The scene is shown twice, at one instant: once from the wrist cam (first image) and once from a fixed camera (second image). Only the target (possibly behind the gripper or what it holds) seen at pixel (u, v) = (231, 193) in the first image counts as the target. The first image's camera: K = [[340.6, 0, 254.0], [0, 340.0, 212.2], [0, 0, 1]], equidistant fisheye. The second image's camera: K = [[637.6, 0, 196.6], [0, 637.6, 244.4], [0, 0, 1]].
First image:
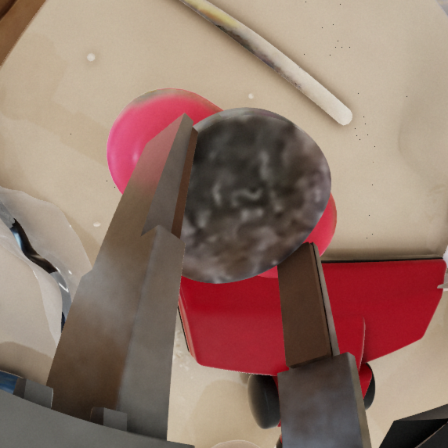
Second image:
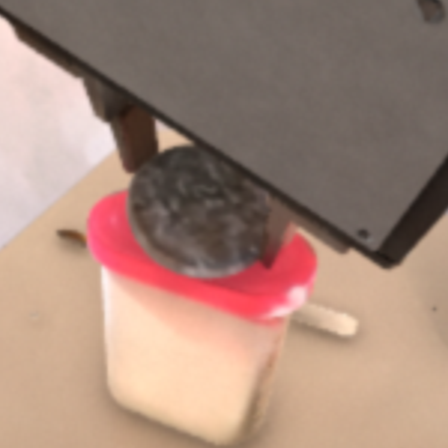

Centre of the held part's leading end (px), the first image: (237, 200)
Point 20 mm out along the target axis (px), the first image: (241, 207)
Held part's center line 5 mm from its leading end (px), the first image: (241, 207)
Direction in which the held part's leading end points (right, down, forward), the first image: [-0.31, -0.51, 0.80]
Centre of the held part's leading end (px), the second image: (203, 214)
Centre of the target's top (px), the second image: (200, 234)
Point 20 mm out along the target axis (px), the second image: (203, 196)
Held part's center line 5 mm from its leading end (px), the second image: (205, 206)
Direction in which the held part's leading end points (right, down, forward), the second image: [-0.20, 0.58, 0.79]
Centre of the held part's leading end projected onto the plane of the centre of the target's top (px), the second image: (201, 234)
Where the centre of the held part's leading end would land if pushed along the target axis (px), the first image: (232, 193)

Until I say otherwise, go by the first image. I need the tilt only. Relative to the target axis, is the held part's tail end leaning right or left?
Right

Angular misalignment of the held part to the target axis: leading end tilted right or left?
Left

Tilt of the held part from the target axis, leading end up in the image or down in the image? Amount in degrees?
Up, 14 degrees

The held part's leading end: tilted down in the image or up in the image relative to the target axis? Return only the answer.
Up

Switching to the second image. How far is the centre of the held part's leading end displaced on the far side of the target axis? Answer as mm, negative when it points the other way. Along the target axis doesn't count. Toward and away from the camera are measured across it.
0
